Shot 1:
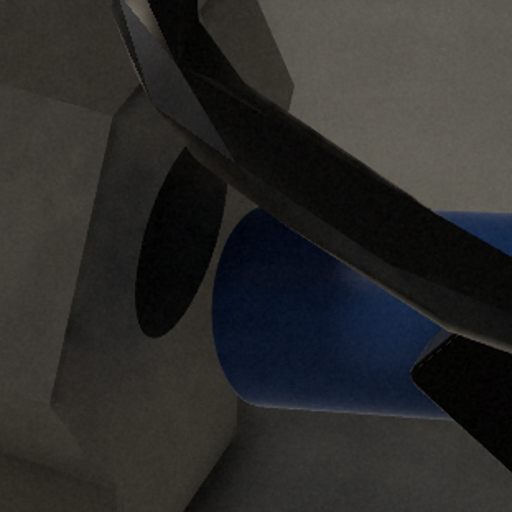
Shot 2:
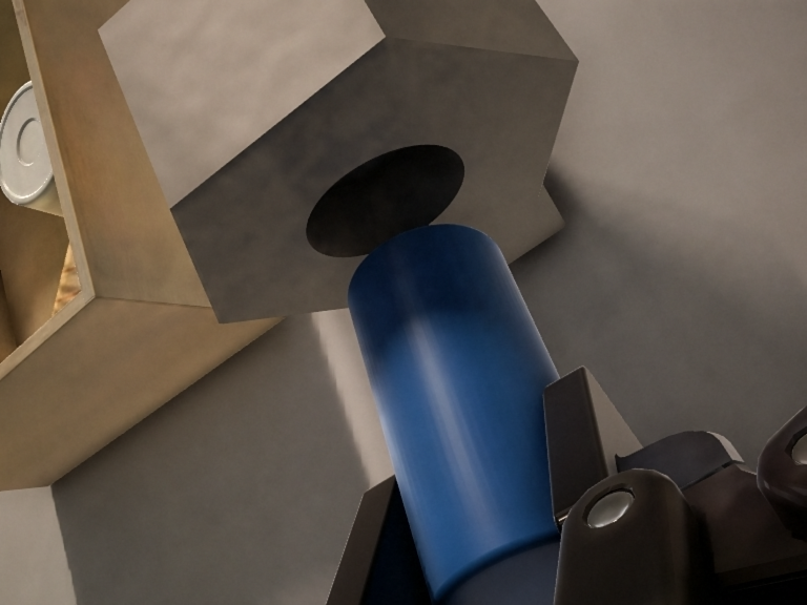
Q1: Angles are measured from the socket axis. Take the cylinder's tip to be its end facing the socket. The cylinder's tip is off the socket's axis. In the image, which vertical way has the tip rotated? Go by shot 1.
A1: Down

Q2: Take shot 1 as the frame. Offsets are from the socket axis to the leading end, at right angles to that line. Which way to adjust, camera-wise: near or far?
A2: Near.

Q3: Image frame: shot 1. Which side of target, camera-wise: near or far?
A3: Far.

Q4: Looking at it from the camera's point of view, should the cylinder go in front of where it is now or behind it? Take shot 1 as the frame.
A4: front

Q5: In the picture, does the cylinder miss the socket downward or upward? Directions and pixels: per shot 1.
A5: It misses downward in the picture.

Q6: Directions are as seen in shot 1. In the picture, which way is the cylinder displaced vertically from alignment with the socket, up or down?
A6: Down

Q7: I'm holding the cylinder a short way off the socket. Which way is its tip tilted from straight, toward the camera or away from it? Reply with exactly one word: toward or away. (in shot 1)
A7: away

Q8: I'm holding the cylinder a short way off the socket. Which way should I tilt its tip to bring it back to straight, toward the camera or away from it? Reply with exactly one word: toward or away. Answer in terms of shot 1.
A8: toward

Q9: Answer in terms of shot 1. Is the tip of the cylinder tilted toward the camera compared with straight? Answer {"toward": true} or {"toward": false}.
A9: {"toward": false}
